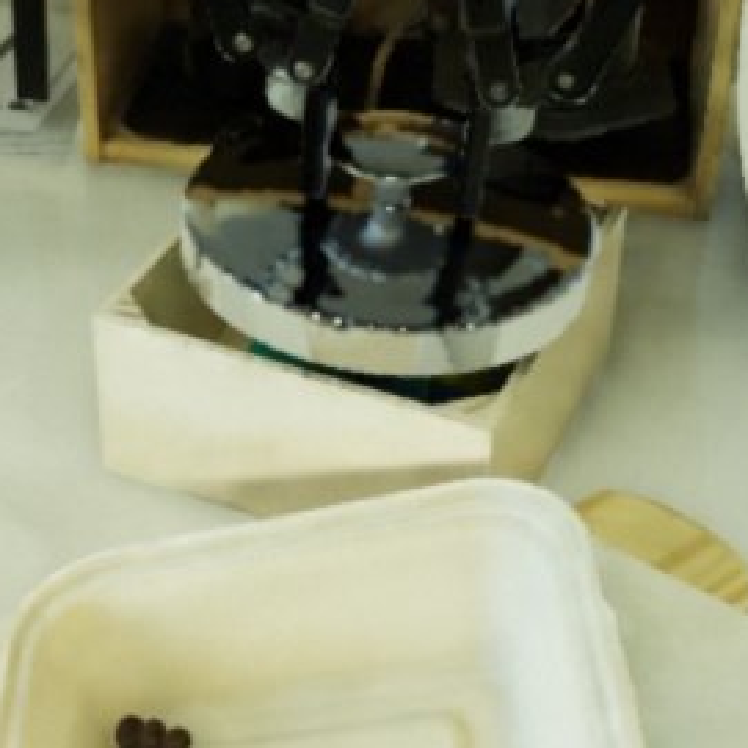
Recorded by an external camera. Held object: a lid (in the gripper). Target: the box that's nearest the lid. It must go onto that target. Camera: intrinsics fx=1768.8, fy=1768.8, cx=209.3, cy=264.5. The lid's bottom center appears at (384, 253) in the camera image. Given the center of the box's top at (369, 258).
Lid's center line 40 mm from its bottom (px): (396, 141)
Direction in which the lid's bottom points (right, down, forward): [-0.04, 0.83, 0.55]
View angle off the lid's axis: 57 deg
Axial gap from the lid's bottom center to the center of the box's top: 0.0107 m

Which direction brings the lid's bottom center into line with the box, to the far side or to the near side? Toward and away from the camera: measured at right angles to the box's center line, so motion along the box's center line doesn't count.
Far side

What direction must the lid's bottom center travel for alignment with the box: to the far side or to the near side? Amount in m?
Far side, 0.0123 m

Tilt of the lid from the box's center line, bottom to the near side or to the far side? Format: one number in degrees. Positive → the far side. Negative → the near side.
-1

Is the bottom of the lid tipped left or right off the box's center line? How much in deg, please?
Left, 3 deg

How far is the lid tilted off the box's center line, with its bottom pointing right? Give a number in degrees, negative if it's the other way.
-3

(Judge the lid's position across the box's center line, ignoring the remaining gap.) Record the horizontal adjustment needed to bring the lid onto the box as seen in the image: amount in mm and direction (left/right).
4.6 mm left

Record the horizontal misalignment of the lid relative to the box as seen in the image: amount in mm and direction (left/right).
4.6 mm right
